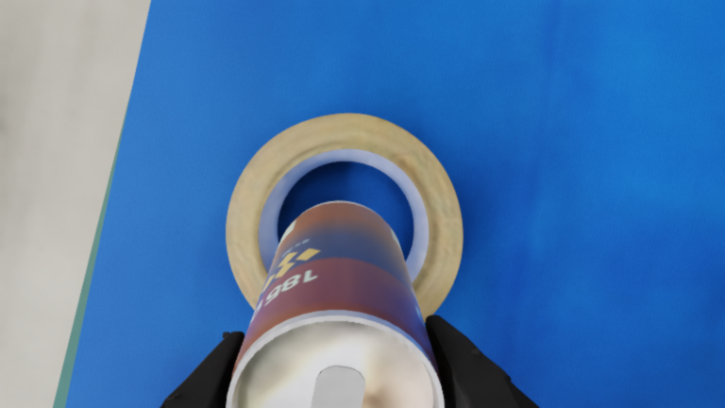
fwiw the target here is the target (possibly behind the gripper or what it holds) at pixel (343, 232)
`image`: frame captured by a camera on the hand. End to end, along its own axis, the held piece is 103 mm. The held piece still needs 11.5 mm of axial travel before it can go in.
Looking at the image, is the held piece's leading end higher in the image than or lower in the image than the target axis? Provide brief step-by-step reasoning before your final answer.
Leading end at (340, 257), target at (343, 232)
Gap along the axis ≈ 11.5 mm
Pushed straight in, it lands at (340, 255)
Its miss has a component of 22.7 px toward the bottom of the picture
Scale that way ≈ 2.23 px/mm
Offset = 22.7 / 2.23 = 10.2 mm
=> lower
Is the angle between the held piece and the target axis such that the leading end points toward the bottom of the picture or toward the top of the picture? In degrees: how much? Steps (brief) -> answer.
Leading end at (340, 257)
50 mm back along its center line: (338, 311)
If it were straight, that would be at (336, 270)
The difference has a component of 41.4 px toward the bottom of the picture
At about 3.02 px/mm, that's 41.4 / 3.02 = 13.7 mm
Its back end leans asin(13.7 / 50) = 16° that way, so its leading end points toward the top of the picture
=> up, 16°
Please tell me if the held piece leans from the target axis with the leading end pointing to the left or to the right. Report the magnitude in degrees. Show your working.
Leading end at (340, 257)
50 mm back along its center line: (338, 311)
If it were straight, that would be at (336, 270)
The difference has a component of 2.3 px to the right
At about 3.01 px/mm, that's 2.3 / 3.01 = 0.8 mm
Its back end leans asin(0.8 / 50) = 1° that way, so its leading end points to the left
=> left, 1°
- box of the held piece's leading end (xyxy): [281, 200, 398, 310]
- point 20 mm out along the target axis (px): (342, 234)
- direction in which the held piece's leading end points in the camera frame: [-0.03, -0.26, 0.97]
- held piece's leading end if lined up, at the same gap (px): (343, 233)
